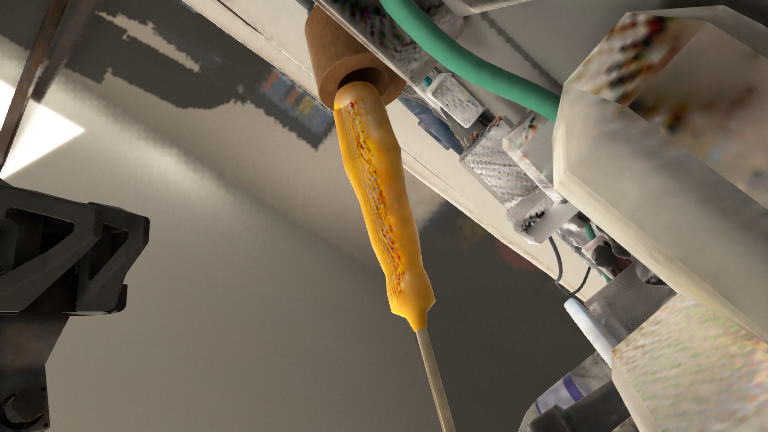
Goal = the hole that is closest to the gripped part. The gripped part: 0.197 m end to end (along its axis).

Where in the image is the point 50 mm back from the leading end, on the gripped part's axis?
(381, 194)
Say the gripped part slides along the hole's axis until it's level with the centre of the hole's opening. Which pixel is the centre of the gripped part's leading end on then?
(353, 88)
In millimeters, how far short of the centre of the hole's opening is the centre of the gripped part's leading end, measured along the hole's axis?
1.6 mm
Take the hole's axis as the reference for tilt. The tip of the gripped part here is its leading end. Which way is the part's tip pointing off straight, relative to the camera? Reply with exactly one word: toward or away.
away
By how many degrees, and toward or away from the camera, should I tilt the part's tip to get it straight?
4 degrees, toward the camera.
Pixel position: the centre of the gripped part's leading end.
(354, 91)
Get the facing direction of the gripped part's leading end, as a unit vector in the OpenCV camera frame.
[-0.23, -0.87, 0.43]
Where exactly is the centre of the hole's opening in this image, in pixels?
(364, 86)
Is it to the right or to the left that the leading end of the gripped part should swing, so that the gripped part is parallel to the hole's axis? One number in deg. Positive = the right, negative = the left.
0
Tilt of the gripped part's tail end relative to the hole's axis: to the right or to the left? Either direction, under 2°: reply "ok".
ok
